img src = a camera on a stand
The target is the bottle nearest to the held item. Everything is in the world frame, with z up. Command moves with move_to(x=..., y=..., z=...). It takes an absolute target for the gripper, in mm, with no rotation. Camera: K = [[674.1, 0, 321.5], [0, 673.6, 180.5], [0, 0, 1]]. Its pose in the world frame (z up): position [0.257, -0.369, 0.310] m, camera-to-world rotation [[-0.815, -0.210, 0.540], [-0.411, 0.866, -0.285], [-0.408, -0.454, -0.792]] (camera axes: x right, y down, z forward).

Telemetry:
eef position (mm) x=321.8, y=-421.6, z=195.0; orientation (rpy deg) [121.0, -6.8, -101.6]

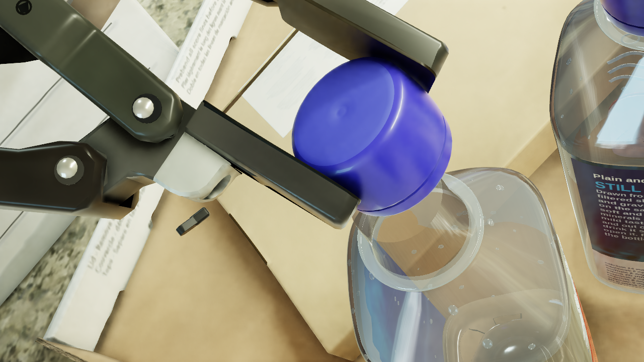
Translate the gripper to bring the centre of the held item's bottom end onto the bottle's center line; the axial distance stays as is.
move_to(x=322.0, y=-415.4, z=195.0)
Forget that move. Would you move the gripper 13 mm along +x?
move_to(x=334.8, y=-421.6, z=195.0)
